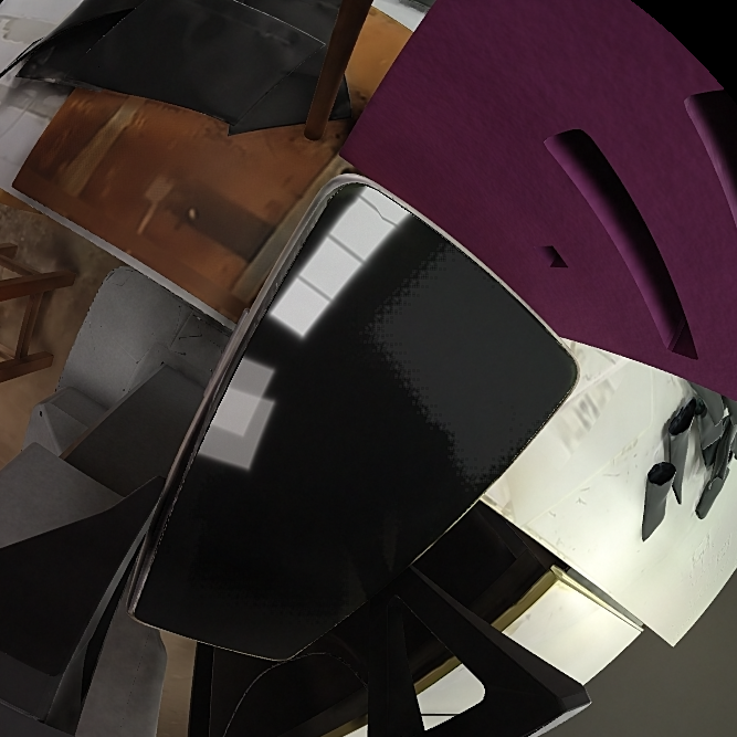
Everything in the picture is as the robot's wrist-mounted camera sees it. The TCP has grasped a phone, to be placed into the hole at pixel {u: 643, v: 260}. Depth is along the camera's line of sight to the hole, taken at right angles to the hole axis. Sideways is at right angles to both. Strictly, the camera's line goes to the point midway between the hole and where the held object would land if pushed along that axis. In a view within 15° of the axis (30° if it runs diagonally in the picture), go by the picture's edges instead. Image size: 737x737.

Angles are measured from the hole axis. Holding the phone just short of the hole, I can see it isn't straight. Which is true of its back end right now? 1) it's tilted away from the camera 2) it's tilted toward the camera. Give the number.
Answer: 1
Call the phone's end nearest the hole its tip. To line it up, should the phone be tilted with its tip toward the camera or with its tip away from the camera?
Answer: Tilt it 12° with its tip away from the camera.
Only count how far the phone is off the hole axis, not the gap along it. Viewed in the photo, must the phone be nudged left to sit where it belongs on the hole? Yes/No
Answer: No
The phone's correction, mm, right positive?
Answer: 30 mm
